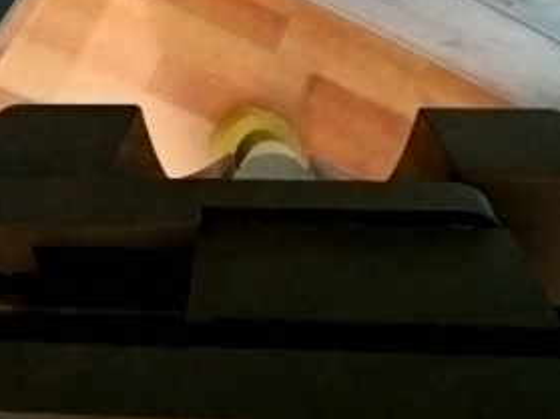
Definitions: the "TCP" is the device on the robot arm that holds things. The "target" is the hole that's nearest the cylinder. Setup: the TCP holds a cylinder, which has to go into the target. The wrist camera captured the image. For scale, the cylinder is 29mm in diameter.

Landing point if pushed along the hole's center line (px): [255, 159]
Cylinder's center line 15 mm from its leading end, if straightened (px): [280, 180]
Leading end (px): [271, 172]
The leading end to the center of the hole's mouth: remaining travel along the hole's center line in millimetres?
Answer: Can't tell exactly at this size: probably 24 to 50 mm. A closer look would help.
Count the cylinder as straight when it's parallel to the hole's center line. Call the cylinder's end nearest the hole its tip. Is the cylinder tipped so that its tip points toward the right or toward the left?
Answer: Its tip points toward the right.
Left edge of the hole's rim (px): [233, 160]
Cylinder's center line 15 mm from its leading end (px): [271, 176]
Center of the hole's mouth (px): [261, 159]
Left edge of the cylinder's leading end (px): [242, 173]
